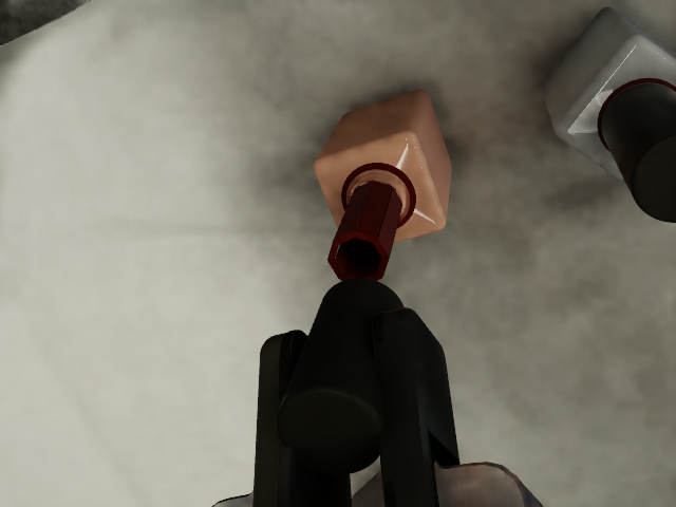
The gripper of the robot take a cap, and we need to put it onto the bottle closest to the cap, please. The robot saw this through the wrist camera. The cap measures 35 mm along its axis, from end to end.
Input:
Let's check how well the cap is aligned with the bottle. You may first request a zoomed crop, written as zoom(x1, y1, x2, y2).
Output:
zoom(210, 160, 510, 460)
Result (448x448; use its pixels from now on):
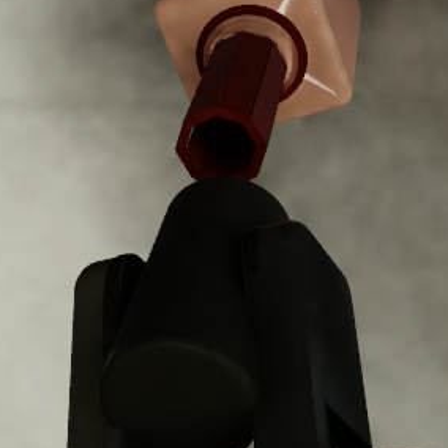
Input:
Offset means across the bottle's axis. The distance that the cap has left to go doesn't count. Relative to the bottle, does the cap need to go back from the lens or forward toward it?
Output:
Forward toward the lens, 5.9 mm.
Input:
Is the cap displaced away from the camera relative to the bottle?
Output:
Yes
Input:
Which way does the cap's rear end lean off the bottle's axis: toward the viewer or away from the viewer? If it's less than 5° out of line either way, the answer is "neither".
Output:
neither
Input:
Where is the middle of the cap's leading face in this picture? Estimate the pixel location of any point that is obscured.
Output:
[228, 232]
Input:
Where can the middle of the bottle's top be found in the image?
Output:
[220, 148]
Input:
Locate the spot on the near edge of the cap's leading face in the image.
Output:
[245, 178]
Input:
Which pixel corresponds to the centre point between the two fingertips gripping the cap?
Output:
[215, 277]
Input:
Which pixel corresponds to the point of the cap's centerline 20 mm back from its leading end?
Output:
[202, 323]
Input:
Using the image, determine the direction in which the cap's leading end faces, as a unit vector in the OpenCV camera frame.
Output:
[0.18, -0.44, 0.88]
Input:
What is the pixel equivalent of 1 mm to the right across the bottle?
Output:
7.4
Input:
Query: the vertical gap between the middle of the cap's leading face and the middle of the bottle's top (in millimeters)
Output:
10.5 mm
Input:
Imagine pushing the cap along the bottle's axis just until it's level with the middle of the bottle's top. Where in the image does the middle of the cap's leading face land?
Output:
[239, 192]
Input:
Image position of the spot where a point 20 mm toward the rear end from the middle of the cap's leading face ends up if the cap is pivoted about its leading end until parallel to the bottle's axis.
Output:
[202, 325]
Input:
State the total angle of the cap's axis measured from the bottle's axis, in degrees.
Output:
1°
